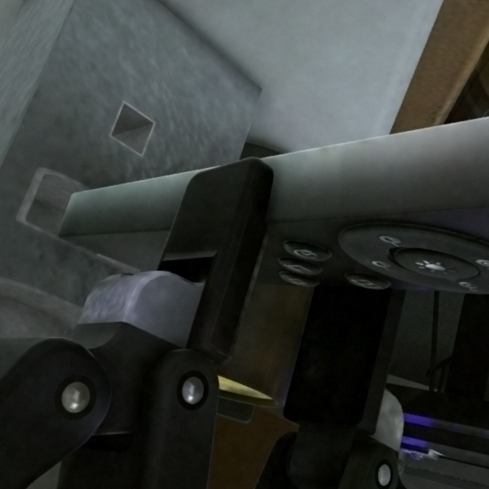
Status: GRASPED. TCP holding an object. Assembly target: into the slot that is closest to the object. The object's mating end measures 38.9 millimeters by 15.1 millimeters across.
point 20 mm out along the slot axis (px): (131, 219)
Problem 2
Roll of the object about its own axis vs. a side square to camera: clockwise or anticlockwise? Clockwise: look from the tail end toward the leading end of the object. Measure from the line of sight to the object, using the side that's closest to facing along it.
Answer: clockwise
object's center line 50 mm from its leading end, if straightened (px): (232, 225)
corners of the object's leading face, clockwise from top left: (72, 187), (181, 236), (168, 281), (54, 237)
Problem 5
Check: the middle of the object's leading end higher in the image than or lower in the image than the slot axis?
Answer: lower
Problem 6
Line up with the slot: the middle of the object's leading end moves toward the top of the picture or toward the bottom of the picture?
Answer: up
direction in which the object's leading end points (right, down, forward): [-0.67, 0.01, 0.74]
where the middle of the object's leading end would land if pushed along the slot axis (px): (106, 238)
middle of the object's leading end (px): (122, 236)
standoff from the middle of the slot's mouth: 9 mm
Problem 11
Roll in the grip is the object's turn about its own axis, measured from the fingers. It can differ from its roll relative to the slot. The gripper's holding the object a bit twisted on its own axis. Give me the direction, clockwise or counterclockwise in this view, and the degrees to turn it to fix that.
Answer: Clockwise, 6°
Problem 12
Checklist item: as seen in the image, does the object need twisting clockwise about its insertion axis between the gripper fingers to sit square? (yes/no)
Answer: Yes
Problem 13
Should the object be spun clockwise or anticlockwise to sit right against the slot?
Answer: clockwise
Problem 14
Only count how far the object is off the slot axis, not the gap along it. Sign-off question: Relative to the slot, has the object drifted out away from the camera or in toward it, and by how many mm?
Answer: Out away from the camera, 3 mm
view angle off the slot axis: 29°
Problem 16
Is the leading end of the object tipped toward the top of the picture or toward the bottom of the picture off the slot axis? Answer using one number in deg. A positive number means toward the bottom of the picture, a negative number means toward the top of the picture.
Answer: -1
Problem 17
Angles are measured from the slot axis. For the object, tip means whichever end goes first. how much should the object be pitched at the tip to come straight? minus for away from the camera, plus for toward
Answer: +3°
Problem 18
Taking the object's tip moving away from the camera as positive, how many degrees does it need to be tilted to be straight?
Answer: -3°
